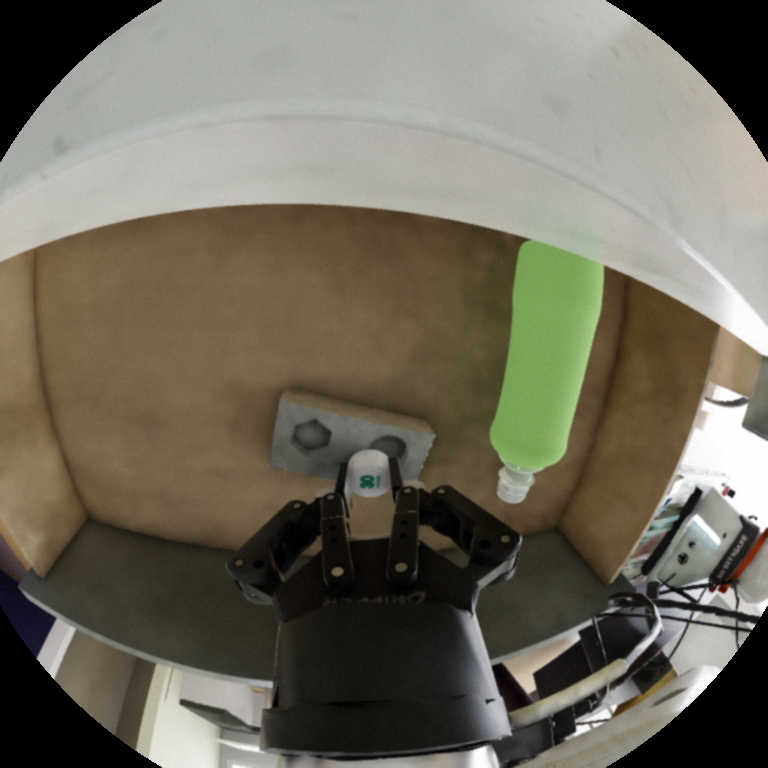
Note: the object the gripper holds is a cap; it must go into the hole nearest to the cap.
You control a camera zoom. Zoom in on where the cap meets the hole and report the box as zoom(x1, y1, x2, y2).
zoom(300, 420, 430, 550)
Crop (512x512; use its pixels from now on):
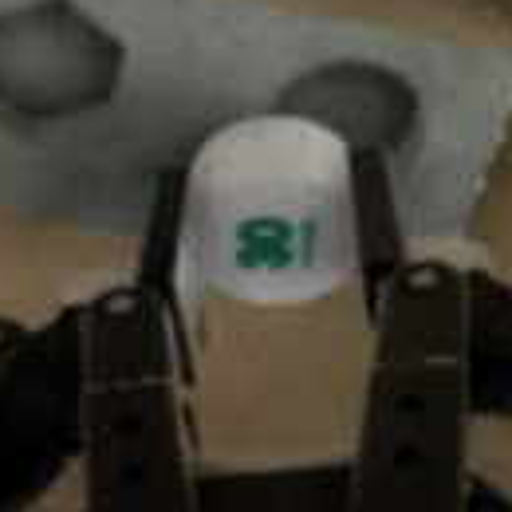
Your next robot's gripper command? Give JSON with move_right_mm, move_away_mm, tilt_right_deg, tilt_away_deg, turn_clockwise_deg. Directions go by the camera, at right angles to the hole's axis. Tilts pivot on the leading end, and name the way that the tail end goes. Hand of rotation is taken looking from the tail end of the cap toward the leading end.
{"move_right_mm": 14.0, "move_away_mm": -0.9, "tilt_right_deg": 5, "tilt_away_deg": -5, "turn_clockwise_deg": 0}
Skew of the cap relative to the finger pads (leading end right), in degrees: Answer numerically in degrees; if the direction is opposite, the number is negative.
-1
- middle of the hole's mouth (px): (343, 135)
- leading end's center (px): (274, 183)
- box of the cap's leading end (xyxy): [189, 116, 359, 245]
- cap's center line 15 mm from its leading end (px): (278, 241)
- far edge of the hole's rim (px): (358, 203)
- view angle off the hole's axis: 32 deg
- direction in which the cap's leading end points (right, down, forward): [-0.08, -0.41, 0.91]
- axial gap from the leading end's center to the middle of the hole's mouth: 8.7 mm
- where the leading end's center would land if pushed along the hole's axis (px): (269, 158)
